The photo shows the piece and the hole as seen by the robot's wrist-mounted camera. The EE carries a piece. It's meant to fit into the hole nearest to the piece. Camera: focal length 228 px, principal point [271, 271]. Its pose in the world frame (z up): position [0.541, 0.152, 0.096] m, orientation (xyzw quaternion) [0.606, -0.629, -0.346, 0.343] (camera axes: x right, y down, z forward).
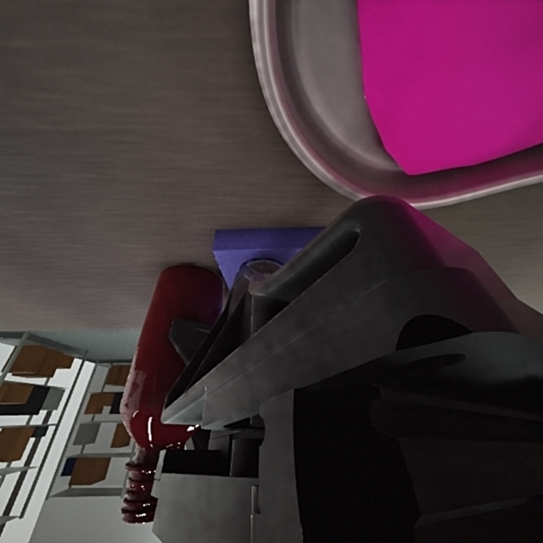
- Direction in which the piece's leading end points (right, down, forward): [-0.04, -0.77, 0.64]
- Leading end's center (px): [262, 275]
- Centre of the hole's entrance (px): [262, 270]
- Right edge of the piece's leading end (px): [286, 275]

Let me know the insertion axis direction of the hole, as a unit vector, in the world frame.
[0.00, 0.00, -1.00]
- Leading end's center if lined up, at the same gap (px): [262, 276]

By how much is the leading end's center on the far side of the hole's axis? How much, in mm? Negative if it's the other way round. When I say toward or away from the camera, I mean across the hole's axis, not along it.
-0.6

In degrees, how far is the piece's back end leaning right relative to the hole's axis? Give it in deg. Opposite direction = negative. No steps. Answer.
+1

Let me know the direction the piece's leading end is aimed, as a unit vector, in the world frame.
[-0.14, 0.03, -0.99]

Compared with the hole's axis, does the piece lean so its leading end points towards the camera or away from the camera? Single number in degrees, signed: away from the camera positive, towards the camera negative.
+8

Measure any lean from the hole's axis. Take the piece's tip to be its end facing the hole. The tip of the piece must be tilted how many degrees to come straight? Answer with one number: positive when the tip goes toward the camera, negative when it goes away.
+8°
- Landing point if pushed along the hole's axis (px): [262, 270]

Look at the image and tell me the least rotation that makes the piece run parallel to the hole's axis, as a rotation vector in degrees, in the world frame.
[-2, -8, 0]
